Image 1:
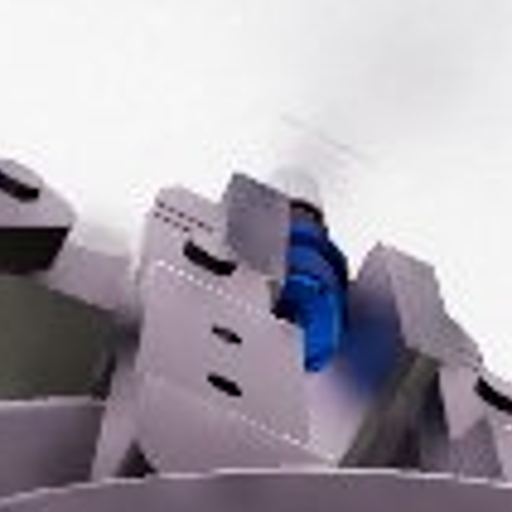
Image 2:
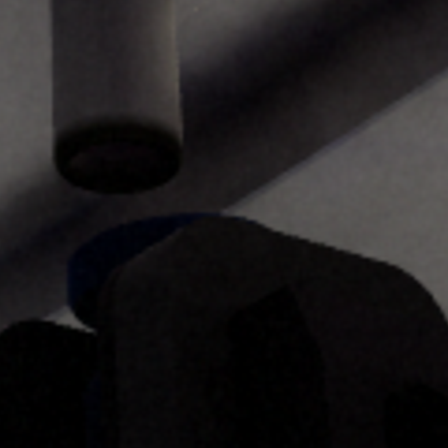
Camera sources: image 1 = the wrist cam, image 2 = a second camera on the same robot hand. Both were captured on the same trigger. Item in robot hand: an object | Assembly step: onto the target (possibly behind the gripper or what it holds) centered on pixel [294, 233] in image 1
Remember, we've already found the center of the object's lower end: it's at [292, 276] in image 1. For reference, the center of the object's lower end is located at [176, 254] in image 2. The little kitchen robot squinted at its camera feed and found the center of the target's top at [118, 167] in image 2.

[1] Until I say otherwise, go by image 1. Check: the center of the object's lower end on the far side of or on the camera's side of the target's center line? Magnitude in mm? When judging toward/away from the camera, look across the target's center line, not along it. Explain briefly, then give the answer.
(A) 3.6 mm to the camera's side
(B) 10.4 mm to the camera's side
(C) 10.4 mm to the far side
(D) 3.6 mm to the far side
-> Image 1: leading end at [292, 276], target at [294, 233]
Image 2: leading end at [176, 254], target at [118, 167]
Let g be the gap along the axis, d the offset away from image 1's camera, and s the offset to the right in image 1
s ≈ -0.5 mm
In image 1 it looks 5.1 mm out along the axis: 0.28 g + 0.96 d = 5.1
In image 2 it looks 5.7 mm out along the axis: 0.88 g + 0.06 d - 0.48 s = 5.7
Solving: g = 6.0 mm, d = 3.6 mm
So: D

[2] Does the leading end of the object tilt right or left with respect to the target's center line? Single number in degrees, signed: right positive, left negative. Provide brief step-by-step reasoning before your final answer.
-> Leading end at [292, 276]
10 mm back along its center line: [290, 307]
If it were straight, that would be at [294, 302]
The difference has a component of 4.6 px left
At about 8.87 px/mm, that's 4.6 / 8.87 = 0.5 mm
Its back end leans asin(0.5 / 10) = 3° that way, so its leading end points right
So: 3

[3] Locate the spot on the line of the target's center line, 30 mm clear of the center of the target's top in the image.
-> [299, 312]

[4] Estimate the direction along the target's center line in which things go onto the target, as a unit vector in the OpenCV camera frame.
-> [-0.06, -0.13, 0.99]

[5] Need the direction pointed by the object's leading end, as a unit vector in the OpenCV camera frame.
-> [-0.01, -0.18, 0.98]

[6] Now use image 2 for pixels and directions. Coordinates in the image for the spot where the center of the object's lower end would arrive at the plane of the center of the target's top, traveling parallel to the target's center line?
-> [172, 172]

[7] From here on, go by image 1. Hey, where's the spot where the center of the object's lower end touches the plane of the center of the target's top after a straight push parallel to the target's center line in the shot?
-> [291, 261]
